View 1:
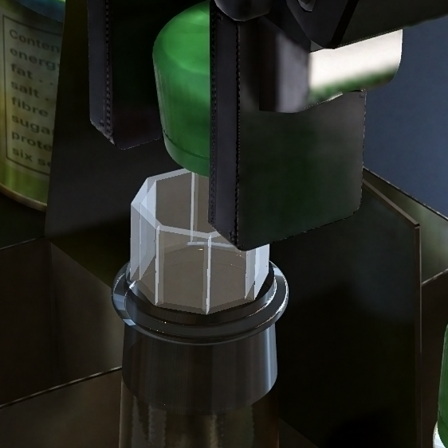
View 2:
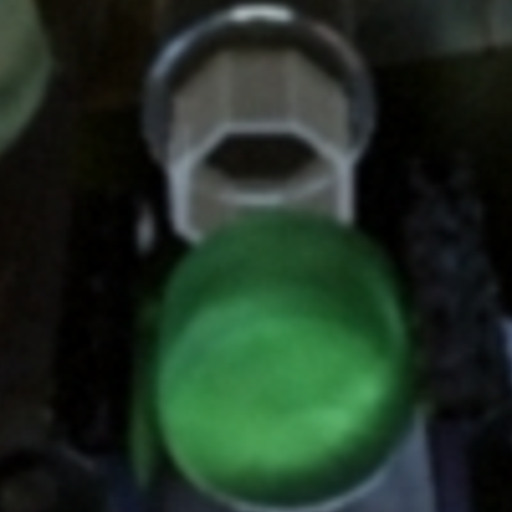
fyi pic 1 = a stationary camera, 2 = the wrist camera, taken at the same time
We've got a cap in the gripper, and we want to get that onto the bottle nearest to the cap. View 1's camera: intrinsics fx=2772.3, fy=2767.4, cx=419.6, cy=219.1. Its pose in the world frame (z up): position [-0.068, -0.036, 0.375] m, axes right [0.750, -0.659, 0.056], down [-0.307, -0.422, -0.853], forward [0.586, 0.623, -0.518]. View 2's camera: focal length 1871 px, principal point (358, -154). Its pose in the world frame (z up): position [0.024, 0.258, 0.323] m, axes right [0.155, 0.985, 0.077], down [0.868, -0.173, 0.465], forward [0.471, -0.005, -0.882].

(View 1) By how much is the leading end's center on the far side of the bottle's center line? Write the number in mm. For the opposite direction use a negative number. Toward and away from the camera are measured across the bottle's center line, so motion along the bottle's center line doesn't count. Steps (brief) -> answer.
View 1: leading end at (251, 131), bottle at (201, 200)
View 2: leading end at (284, 316), bottle at (262, 196)
Let g be the gap along the axis, d the offset away from view 1's camera, and s the offset to the right in view 1
s ≈ 7.1 mm
In view 1 it looks 10.5 mm out along the axis: 0.86 g + 0.52 d - 0.01 s = 10.5
In view 2 it looks 1.6 mm across the axis (right is positive): 0.86 d - 0.51 s = 1.6
Solving: g = 8.6 mm, d = 6.1 mm
Final answer: +6.1
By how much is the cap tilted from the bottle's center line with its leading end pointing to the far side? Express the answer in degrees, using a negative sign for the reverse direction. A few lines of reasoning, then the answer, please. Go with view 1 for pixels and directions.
If it were straight, the cap would be seen about 60° from end-on
It's seen about 56° from end-on
Its back end leans 60 - 56 = 4° to the near side, so its leading end points to the far side
Final answer: +4
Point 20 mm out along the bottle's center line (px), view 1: (203, 81)
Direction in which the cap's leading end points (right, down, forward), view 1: [0.07, 0.80, 0.59]
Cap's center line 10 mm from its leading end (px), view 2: (287, 372)
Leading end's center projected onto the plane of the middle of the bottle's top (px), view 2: (280, 262)
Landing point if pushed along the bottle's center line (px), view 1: (249, 181)
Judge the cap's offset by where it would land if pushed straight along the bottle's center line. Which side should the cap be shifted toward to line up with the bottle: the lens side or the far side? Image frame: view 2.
the lens side
